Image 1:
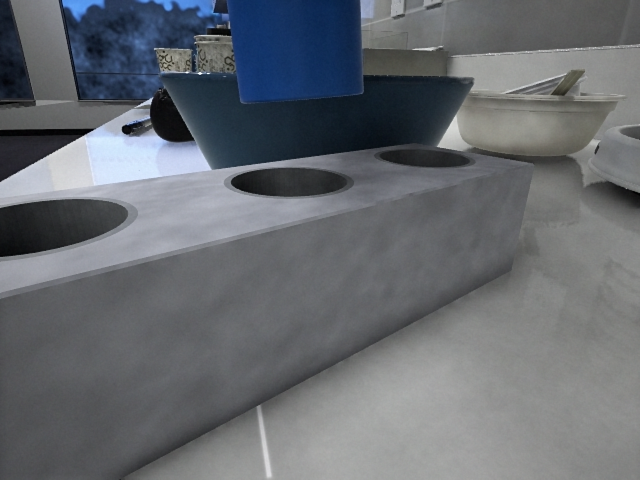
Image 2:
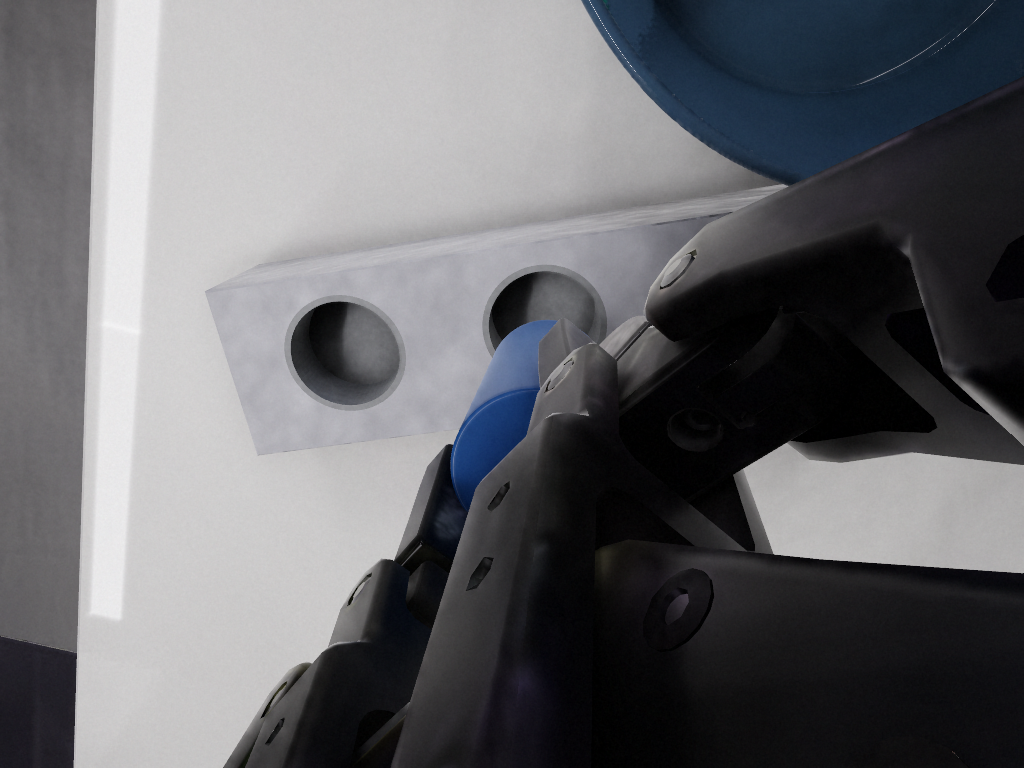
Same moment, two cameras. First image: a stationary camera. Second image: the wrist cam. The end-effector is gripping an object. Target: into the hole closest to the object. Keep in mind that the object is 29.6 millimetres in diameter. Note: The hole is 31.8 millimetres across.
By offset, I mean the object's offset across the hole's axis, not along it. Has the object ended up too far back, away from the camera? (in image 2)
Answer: Yes

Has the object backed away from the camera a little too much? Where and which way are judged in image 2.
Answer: Yes

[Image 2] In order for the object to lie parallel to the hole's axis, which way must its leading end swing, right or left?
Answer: left

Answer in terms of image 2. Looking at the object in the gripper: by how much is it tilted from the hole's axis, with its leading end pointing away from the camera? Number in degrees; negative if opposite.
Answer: 5

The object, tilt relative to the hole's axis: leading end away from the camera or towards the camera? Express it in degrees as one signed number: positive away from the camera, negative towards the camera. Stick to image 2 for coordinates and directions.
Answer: 5
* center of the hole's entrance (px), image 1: (289, 180)
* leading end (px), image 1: (302, 98)
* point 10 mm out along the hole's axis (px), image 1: (289, 143)
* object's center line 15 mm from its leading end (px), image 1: (296, 29)
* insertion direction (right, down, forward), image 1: [-0.02, 0.92, 0.38]
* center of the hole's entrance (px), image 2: (544, 326)
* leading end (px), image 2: (547, 375)
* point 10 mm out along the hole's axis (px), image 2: (545, 337)
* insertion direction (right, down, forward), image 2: [0.02, -0.36, 0.93]
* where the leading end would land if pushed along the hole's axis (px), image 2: (545, 349)
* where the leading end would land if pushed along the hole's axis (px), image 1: (302, 186)

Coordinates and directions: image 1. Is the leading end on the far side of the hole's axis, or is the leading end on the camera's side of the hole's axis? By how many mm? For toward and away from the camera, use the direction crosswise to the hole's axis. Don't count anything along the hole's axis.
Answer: 6.0 mm to the camera's side

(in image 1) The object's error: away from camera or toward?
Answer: Toward the camera.

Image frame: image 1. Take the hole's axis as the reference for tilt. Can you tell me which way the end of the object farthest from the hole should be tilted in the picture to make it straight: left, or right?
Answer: Right

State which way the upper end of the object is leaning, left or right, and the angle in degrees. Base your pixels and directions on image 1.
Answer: Left, 5 degrees
